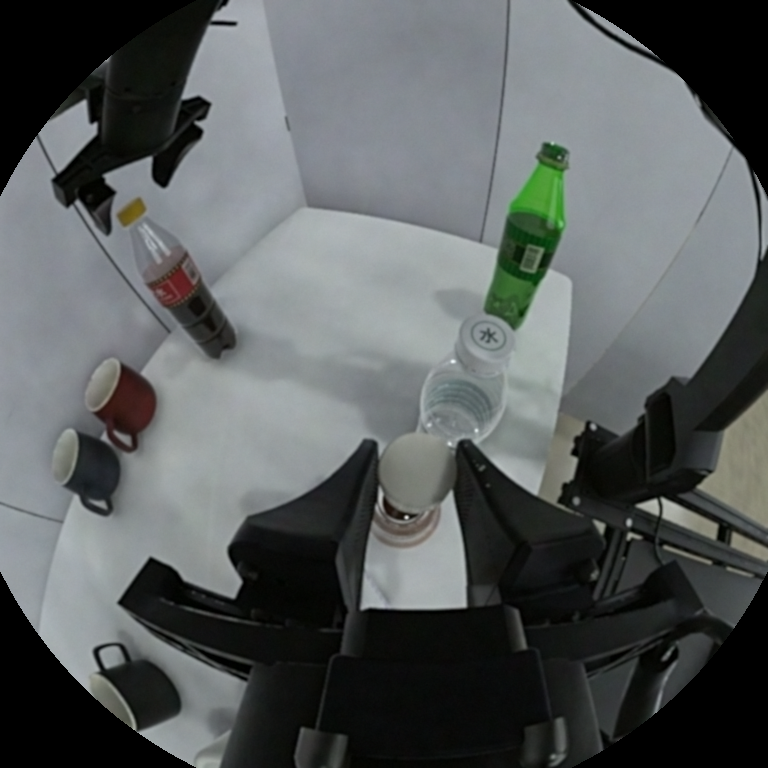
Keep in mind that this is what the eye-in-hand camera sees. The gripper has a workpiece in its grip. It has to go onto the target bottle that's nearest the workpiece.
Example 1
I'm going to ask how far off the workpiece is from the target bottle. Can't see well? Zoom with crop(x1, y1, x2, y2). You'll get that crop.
crop(340, 400, 490, 550)
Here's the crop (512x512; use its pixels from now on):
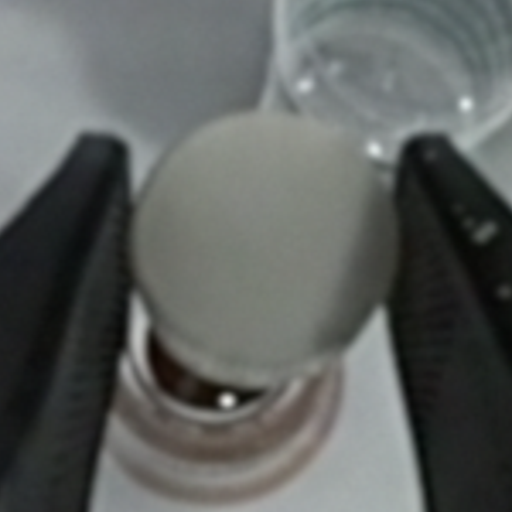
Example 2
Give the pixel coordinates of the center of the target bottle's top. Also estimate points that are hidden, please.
[215, 333]
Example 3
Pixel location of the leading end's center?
[259, 265]
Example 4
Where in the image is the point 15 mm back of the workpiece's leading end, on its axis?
[264, 233]
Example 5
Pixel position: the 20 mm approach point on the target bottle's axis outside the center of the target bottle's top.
[217, 313]
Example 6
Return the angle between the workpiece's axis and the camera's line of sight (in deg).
14°
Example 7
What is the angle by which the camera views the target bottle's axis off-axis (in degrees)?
6°
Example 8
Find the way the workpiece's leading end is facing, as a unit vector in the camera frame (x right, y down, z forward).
[0.06, 0.53, 0.84]
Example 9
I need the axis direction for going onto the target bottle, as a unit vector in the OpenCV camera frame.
[0.05, 0.48, 0.88]
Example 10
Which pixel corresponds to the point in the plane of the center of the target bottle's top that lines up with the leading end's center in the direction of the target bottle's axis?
[258, 268]
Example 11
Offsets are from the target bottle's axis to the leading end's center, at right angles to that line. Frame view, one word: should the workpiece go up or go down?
down
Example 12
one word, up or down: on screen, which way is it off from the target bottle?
up
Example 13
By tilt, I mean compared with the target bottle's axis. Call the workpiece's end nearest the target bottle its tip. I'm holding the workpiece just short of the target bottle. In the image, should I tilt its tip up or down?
Up
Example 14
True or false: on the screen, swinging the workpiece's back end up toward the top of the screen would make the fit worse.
True
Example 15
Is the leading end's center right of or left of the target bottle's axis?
Right
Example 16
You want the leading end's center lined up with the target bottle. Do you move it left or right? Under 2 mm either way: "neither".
Left
